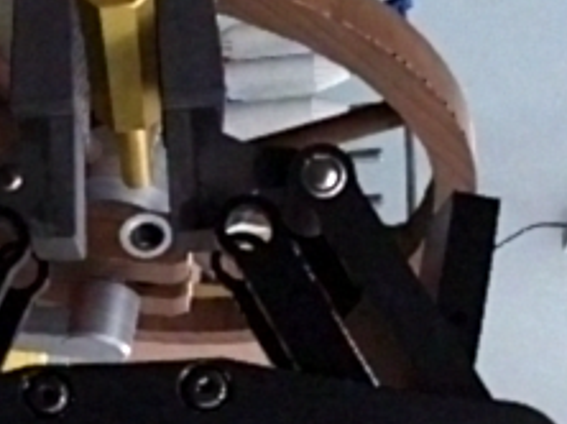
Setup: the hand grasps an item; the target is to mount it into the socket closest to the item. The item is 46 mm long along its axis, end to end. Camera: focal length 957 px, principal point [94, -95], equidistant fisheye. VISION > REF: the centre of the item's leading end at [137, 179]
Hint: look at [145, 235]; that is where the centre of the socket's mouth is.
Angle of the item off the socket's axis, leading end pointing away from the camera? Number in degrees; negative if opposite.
+1
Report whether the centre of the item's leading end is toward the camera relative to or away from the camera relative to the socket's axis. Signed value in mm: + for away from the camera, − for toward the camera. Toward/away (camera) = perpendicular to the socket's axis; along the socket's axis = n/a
-2
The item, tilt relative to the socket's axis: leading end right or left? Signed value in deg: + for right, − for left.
-1
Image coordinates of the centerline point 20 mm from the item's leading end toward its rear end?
[129, 104]
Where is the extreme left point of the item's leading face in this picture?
[121, 181]
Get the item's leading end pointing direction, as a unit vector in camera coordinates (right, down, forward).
[0.09, 0.75, 0.65]
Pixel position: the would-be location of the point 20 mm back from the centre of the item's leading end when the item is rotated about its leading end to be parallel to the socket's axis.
[128, 102]
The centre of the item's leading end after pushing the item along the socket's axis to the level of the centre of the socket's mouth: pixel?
[145, 247]
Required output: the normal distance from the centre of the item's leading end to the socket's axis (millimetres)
2
